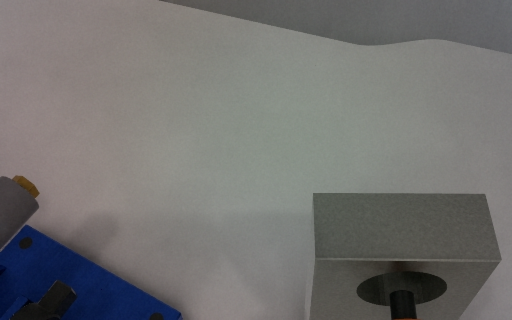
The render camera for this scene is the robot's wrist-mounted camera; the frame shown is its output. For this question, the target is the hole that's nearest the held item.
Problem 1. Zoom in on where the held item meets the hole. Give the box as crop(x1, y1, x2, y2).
crop(310, 160, 470, 320)
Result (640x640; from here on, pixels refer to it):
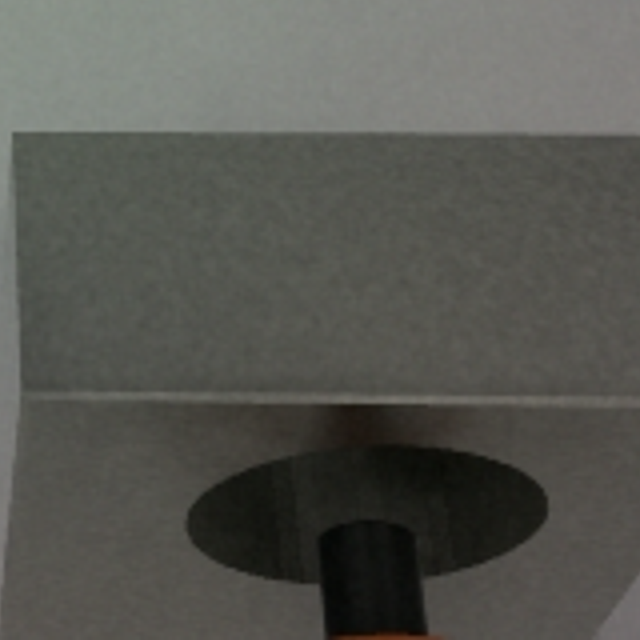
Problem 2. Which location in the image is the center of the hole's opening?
[364, 520]
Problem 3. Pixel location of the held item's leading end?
[366, 534]
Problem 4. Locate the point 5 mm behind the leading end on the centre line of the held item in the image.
[371, 588]
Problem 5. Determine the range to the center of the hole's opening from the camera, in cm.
21.3 cm
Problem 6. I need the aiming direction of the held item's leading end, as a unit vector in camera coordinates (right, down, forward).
[0.05, -0.83, 0.55]
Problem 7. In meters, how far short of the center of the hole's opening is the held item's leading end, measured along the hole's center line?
0.0015 m
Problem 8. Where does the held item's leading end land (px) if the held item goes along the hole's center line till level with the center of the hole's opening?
[364, 519]
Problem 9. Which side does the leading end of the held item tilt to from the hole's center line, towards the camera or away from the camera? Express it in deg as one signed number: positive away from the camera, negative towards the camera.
-2.4
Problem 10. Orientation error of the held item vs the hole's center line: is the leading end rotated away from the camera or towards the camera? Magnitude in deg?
towards, 2.4 degrees
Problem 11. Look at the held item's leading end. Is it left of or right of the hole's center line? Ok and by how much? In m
0.0000 m
